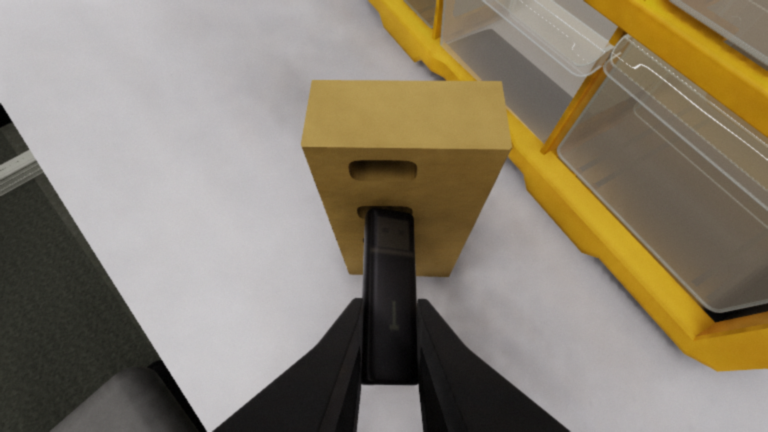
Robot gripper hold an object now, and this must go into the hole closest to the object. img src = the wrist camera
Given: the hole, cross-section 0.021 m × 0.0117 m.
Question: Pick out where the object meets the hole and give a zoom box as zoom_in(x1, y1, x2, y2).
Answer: zoom_in(280, 160, 550, 430)
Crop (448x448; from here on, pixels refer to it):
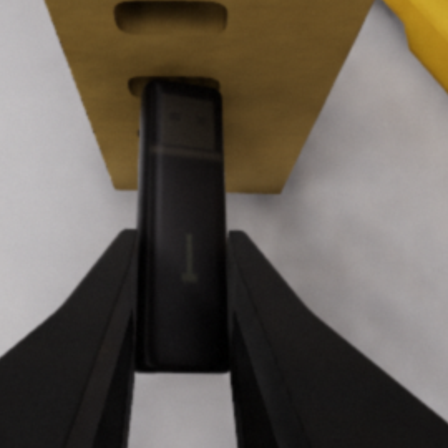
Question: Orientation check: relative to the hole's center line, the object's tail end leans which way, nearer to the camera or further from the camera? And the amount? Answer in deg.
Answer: 0.7 degrees nearer
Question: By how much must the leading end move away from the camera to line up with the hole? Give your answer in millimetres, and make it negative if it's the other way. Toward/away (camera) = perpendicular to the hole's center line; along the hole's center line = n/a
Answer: 0.3
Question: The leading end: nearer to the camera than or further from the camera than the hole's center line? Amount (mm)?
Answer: 0.3 mm nearer
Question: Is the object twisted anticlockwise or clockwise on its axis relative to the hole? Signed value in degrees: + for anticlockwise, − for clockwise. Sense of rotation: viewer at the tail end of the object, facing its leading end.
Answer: -20.6
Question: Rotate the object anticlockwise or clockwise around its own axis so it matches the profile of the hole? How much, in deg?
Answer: 20.6 degrees anticlockwise
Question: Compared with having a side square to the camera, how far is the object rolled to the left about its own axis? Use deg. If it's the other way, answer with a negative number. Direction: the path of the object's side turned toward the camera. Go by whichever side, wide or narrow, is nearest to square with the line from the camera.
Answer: -20.1
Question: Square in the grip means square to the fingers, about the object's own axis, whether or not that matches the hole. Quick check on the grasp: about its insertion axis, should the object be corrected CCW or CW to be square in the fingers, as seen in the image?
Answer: CCW
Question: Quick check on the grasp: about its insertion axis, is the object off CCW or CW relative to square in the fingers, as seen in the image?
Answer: CW
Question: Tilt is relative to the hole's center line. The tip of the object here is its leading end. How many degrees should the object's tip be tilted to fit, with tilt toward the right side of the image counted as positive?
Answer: 1.6°
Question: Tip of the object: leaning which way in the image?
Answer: Left
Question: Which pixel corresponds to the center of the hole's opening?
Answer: (173, 88)
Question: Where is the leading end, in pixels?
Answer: (181, 89)
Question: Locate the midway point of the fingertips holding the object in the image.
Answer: (182, 254)
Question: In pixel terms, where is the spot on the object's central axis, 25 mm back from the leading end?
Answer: (181, 196)
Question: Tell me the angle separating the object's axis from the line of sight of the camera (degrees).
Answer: 62.6
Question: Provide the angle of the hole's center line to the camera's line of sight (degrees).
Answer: 63.1
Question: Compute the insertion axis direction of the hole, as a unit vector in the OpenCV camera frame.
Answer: [0.03, -0.89, 0.44]
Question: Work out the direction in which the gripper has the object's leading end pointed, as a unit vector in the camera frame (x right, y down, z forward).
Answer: [0.01, -0.89, 0.46]
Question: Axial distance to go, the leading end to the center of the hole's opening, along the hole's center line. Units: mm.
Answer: 0.5 mm
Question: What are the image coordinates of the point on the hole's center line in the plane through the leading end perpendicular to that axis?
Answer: (173, 90)
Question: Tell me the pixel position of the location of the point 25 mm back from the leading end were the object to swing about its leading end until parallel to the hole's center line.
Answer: (178, 196)
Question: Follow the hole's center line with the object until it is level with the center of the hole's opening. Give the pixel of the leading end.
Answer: (181, 87)
